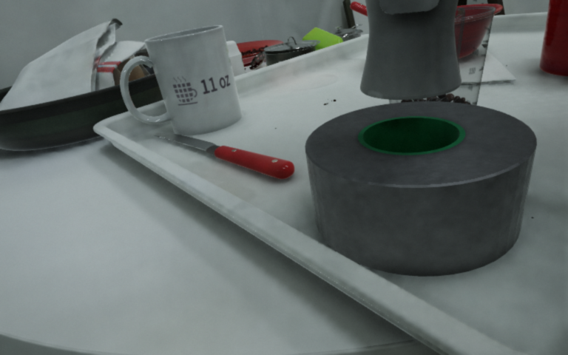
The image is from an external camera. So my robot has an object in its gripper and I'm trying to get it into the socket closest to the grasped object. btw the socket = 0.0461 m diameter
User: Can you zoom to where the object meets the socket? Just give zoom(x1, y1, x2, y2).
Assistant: zoom(300, 0, 530, 230)
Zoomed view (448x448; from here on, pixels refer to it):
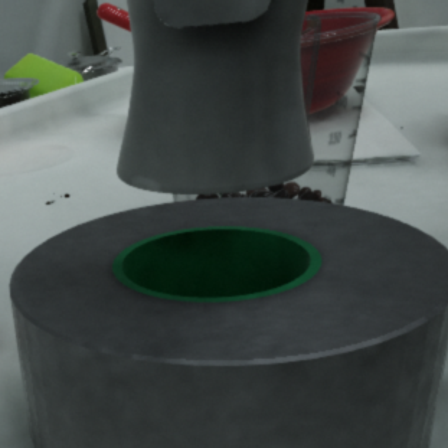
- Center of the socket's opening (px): (212, 259)
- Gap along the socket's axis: 25 mm
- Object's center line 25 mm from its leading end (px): (214, 57)
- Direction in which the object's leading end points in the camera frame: [0.14, 0.87, 0.47]
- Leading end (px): (210, 166)
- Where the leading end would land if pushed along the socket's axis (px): (210, 261)
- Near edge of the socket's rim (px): (212, 297)
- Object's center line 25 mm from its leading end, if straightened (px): (211, 57)
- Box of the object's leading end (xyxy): [116, 143, 313, 195]
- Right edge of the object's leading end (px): (312, 161)
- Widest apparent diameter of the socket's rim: 188 px
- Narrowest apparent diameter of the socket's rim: 68 px
